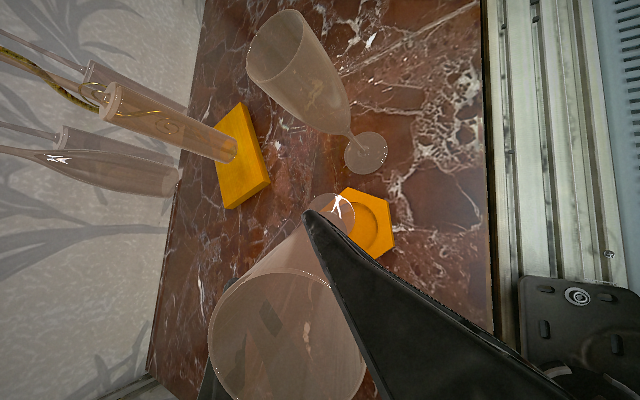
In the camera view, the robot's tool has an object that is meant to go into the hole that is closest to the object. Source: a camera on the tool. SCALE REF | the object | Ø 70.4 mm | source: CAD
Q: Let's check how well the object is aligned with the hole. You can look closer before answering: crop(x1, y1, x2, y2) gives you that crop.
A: crop(80, 70, 410, 400)
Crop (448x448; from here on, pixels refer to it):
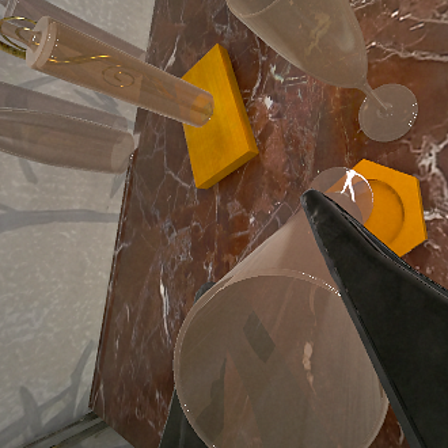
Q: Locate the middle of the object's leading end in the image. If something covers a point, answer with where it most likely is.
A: (340, 200)
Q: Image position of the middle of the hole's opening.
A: (369, 213)
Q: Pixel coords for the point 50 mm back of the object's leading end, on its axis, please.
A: (337, 208)
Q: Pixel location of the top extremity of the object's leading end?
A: (344, 167)
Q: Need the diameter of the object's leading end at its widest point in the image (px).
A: 67 px
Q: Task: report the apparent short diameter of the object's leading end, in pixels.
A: 65 px
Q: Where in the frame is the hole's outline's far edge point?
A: (338, 209)
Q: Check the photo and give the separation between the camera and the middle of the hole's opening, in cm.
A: 30.7 cm
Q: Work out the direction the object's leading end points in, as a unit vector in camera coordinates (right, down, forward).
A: [0.10, -0.06, 0.99]
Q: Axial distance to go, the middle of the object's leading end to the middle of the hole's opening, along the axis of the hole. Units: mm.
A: Unclear at this size: roughly 8 to 40 mm. A closer look would help.
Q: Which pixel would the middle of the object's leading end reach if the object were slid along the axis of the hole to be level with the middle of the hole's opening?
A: (347, 201)
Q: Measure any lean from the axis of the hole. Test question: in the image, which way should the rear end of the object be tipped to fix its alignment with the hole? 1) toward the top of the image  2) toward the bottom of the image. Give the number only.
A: 1
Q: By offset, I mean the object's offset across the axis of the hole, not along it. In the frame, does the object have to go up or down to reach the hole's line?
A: It has to go down in the frame.
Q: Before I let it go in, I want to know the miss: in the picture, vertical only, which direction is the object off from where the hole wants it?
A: Up
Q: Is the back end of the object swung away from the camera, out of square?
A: No
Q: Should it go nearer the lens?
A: Yes
